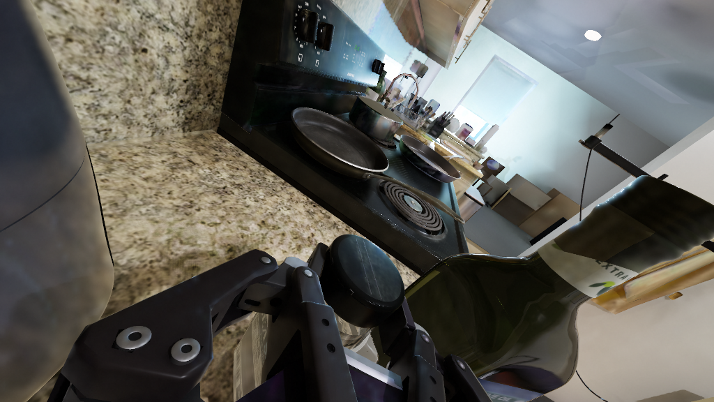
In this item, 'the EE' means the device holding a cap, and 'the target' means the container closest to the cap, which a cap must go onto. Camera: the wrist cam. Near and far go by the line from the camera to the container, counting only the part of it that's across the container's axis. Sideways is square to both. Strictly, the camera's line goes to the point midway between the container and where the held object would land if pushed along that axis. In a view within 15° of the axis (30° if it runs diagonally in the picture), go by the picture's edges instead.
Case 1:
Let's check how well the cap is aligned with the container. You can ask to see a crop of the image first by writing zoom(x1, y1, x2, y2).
zoom(220, 210, 400, 390)
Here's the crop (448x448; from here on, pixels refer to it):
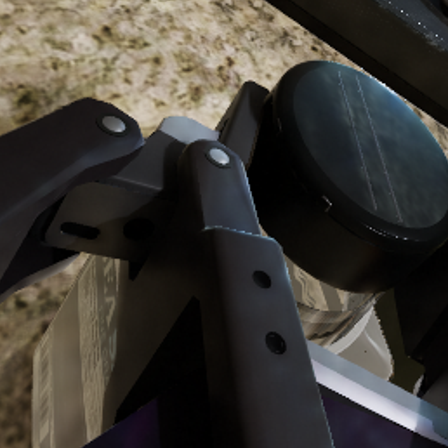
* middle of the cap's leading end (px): [330, 187]
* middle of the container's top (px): [320, 218]
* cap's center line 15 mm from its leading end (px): [363, 150]
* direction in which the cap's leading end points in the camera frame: [-0.56, 0.74, 0.36]
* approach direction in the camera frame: [-0.48, 0.72, 0.49]
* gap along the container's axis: 12 mm
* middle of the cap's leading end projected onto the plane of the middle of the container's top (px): [309, 210]
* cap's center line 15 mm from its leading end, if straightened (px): [359, 154]

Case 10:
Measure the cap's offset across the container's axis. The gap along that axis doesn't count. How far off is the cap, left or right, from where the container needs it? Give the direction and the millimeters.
3 mm left

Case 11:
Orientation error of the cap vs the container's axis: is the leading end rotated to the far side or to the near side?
near side

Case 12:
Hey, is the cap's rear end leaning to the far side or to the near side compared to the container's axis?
far side
